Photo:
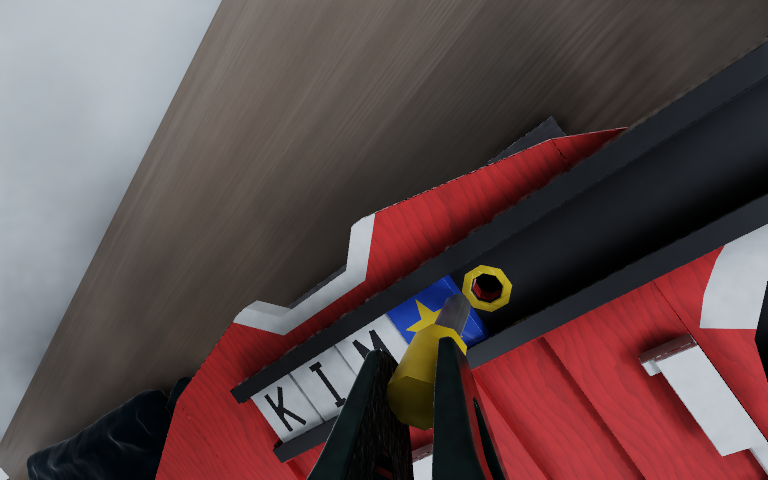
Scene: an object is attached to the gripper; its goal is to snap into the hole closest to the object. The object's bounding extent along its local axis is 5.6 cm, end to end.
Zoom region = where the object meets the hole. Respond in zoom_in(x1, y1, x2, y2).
zoom_in(410, 250, 530, 370)
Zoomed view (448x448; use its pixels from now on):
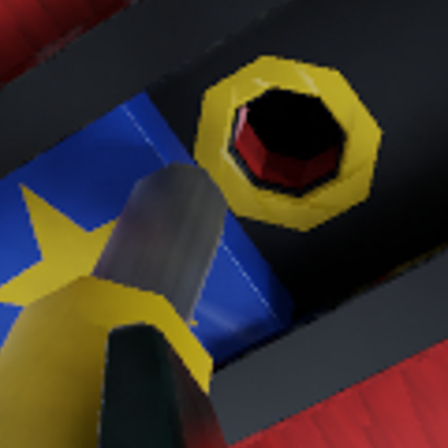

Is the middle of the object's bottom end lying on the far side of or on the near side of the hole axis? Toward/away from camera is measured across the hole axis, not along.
far side

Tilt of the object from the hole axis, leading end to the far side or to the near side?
near side

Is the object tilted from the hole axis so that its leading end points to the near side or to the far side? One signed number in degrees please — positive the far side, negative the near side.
-6.3
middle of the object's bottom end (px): (185,194)
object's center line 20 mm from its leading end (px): (139,300)
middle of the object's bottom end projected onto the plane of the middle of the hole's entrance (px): (204,155)
